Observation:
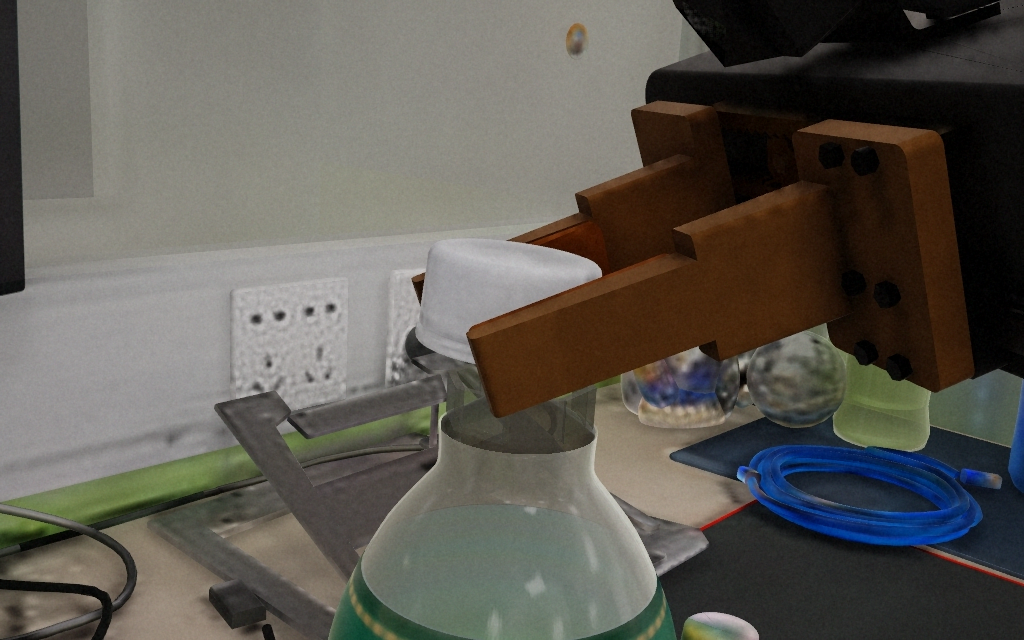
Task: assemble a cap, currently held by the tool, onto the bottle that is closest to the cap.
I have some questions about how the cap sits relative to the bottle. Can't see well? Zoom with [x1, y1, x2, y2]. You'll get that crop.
[320, 170, 670, 520]
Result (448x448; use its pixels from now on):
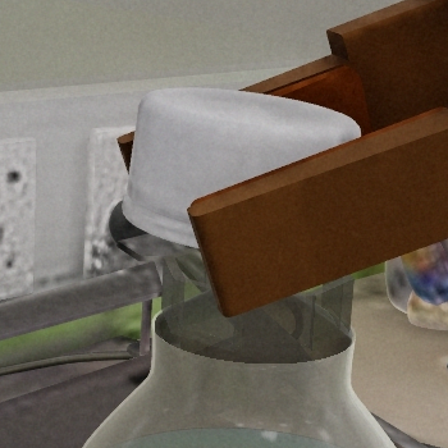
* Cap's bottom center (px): x=235, y=225
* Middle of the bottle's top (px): x=257, y=267
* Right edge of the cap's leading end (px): x=348, y=240
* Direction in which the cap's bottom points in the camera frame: [-0.13, 0.97, 0.22]

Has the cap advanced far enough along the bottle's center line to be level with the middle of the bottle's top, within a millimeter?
No
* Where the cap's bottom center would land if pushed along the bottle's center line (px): x=233, y=255
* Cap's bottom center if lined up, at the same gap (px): x=259, y=236

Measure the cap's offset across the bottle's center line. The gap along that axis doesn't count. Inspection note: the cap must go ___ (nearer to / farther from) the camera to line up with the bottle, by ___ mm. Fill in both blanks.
Nearer to, 4.9 mm

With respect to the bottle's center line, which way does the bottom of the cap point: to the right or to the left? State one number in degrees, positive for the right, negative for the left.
-4

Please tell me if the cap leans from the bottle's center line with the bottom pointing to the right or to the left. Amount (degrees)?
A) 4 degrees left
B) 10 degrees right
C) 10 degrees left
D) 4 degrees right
A
